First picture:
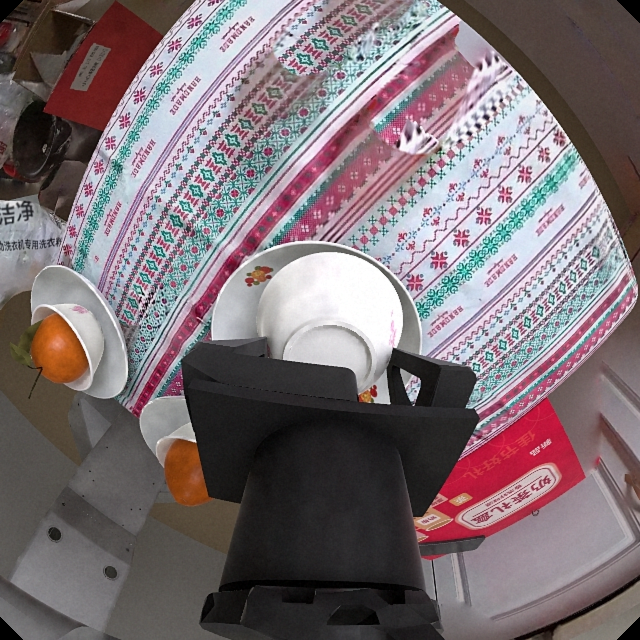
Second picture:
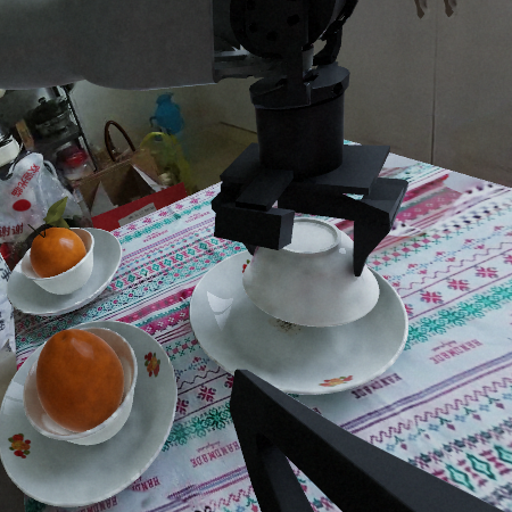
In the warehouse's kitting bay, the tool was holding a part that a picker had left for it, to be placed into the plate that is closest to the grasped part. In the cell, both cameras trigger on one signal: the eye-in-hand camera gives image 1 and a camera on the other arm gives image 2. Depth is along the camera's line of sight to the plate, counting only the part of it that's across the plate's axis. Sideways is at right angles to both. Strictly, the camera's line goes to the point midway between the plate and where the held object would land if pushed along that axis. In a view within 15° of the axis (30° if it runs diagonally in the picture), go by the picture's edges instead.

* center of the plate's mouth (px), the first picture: (313, 351)
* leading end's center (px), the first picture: (329, 325)
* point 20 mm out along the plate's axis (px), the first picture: (310, 364)
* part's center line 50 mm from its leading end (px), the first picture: (329, 358)
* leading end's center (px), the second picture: (305, 282)
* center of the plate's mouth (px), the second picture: (283, 304)
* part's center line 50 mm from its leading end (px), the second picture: (304, 240)
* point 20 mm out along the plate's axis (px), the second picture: (281, 289)
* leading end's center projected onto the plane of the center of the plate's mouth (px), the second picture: (306, 287)
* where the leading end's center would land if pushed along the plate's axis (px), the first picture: (330, 321)
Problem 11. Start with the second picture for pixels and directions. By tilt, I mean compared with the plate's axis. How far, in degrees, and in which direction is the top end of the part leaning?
4.2° to the right
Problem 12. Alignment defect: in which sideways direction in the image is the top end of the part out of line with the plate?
Right
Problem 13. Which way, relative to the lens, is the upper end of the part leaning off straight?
Away from the lens
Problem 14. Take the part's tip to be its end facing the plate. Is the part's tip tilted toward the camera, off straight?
Yes.
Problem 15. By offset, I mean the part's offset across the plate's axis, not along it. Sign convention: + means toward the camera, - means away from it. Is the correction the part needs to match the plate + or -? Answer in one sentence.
The correction is +.
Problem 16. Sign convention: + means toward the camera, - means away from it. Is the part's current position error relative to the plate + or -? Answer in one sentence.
The error is -.
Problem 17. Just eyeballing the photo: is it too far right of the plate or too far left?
It's too far right.
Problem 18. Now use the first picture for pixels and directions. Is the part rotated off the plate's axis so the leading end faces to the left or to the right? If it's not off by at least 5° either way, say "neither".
neither
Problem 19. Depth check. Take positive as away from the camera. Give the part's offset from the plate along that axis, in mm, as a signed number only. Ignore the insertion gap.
-28.5
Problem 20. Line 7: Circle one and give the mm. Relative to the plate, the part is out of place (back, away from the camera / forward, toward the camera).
Forward, toward the camera, 28.5 mm
